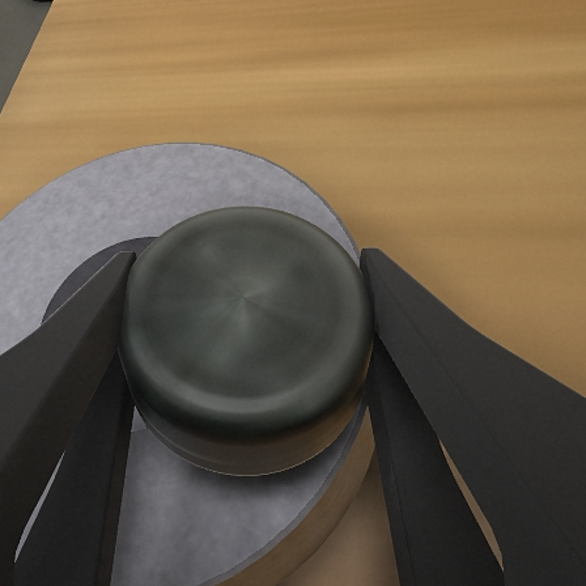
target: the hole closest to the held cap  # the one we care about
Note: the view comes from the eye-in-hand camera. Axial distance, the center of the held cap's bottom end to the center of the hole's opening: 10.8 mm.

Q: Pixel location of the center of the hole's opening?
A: (133,325)
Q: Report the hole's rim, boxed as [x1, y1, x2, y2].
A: [36, 236, 234, 432]
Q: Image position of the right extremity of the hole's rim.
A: (234,316)
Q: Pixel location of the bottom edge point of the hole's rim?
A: (124,432)
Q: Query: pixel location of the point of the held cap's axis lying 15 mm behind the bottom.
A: (243,308)
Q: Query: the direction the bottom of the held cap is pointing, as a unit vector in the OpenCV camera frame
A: [0.04, 0.68, 0.73]
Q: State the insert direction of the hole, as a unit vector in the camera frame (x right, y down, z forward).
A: [0.21, 0.60, 0.77]
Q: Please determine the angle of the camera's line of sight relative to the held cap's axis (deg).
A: 27°
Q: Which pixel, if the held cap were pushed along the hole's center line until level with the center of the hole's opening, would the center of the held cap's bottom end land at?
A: (256,373)
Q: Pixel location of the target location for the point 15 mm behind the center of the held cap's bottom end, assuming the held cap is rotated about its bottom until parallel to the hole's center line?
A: (227,316)
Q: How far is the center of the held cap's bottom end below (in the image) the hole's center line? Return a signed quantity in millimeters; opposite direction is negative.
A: 12.2
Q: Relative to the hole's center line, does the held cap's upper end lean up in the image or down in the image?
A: Up
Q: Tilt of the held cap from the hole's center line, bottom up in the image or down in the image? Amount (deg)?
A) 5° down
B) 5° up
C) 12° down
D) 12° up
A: A
